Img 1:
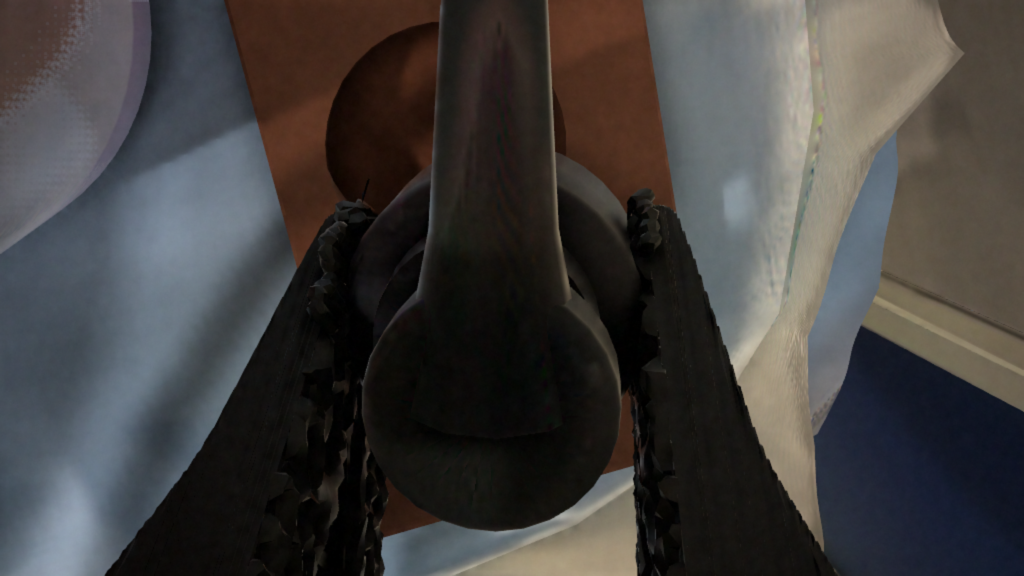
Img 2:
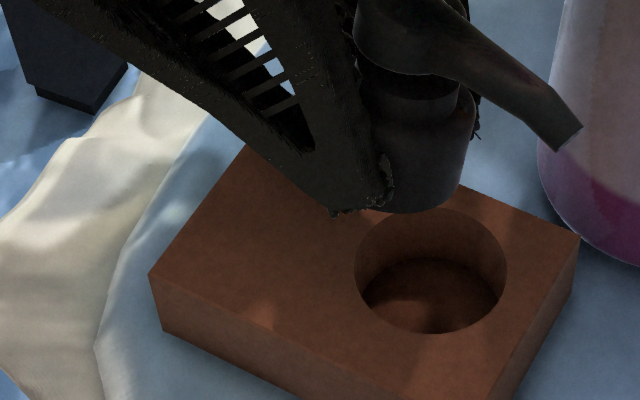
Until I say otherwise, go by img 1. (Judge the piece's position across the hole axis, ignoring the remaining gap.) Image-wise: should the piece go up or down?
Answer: Up

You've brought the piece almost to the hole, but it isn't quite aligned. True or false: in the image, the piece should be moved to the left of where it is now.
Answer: True

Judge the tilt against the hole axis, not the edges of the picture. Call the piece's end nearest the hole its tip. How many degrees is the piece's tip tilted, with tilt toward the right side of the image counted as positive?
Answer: 16°

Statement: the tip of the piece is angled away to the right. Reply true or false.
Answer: true
